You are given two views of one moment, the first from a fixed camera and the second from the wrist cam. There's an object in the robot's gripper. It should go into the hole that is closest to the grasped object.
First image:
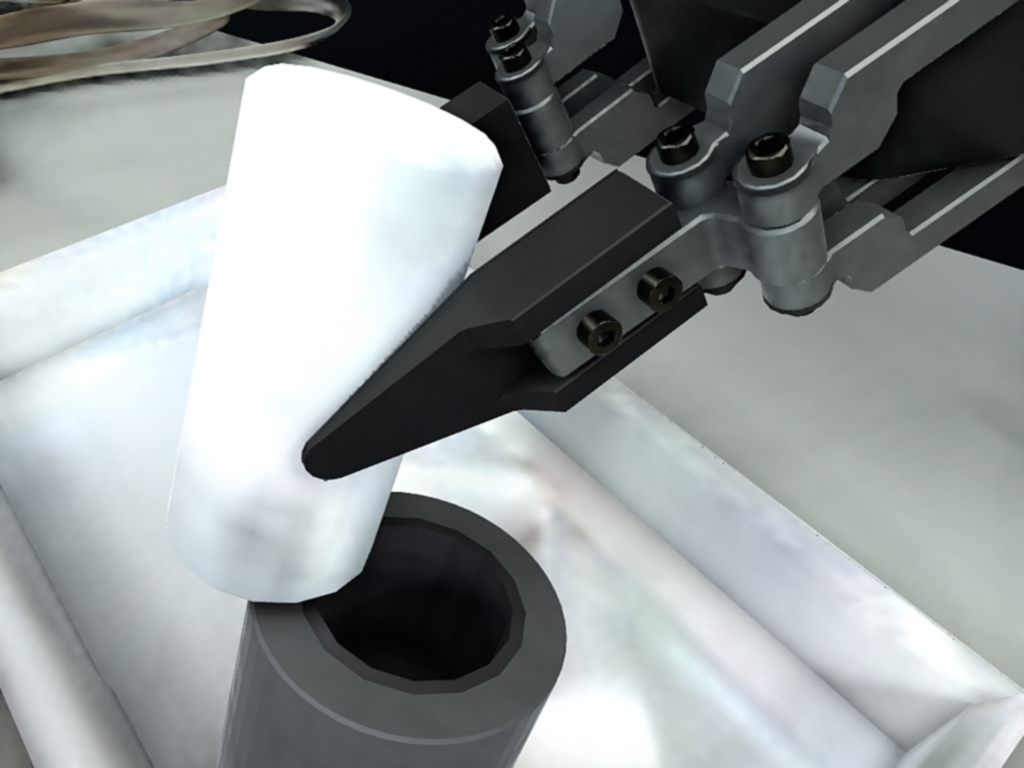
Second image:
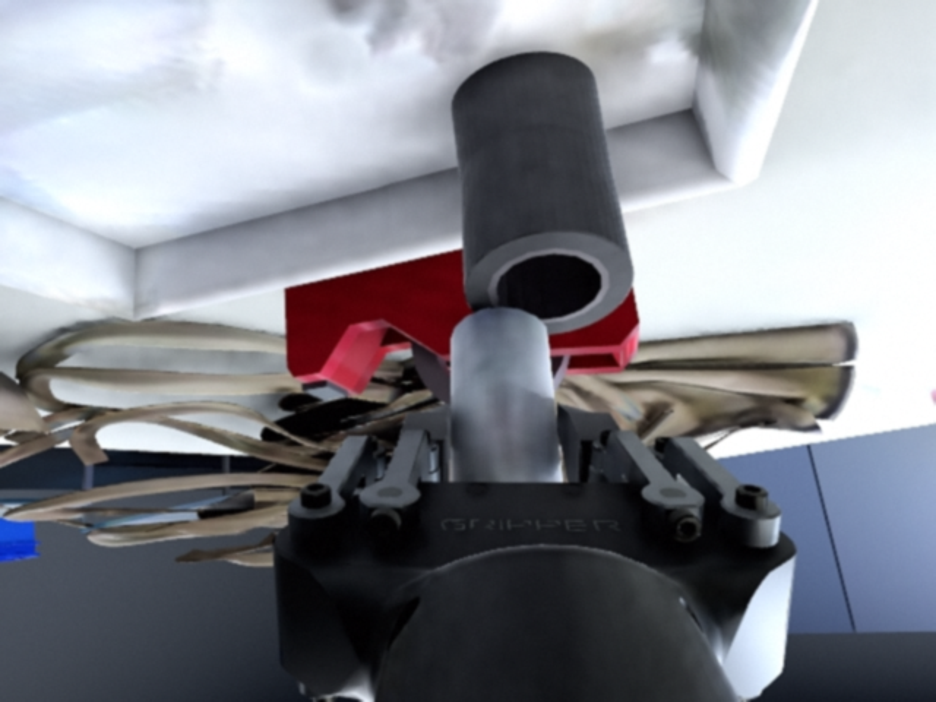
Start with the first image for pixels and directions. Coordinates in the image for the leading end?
x=270, y=536
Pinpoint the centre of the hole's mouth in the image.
x=417, y=595
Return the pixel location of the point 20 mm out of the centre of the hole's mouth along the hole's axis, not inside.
x=445, y=514
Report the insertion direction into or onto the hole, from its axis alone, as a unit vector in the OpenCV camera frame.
[-0.30, 0.82, 0.48]
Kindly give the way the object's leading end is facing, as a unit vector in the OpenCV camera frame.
[-0.33, 0.83, 0.44]
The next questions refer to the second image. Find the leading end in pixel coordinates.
x=499, y=333
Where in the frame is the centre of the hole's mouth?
x=548, y=288
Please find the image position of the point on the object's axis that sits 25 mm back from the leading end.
x=502, y=390
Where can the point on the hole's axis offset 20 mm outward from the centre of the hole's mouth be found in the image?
x=554, y=336
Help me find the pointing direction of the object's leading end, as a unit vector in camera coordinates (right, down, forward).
[-0.01, -0.81, 0.58]
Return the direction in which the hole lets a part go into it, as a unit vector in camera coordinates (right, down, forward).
[-0.03, -0.84, 0.54]
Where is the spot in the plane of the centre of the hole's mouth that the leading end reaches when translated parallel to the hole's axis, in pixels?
x=498, y=328
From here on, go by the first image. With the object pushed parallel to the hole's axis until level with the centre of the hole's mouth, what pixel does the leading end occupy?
x=268, y=546
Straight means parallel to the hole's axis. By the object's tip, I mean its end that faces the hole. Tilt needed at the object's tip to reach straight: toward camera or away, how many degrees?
Away, 2°
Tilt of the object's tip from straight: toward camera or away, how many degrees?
Toward, 2°
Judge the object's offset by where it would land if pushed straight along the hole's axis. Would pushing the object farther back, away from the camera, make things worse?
Yes
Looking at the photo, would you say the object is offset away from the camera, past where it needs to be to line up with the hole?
Yes
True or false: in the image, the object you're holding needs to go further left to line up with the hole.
False
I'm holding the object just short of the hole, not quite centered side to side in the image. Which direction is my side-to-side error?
Leftward.
